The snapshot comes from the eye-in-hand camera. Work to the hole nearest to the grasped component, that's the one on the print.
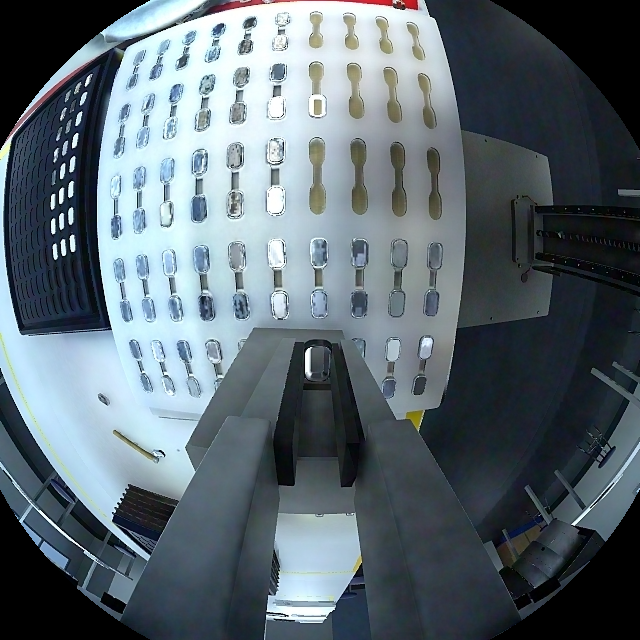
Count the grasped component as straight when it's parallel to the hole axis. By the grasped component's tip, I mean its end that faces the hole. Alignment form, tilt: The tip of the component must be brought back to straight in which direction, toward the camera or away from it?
The tip must be brought back 10.6° toward the camera.
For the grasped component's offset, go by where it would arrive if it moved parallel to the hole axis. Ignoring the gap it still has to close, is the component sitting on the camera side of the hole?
No
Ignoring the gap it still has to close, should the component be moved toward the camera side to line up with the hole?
Yes
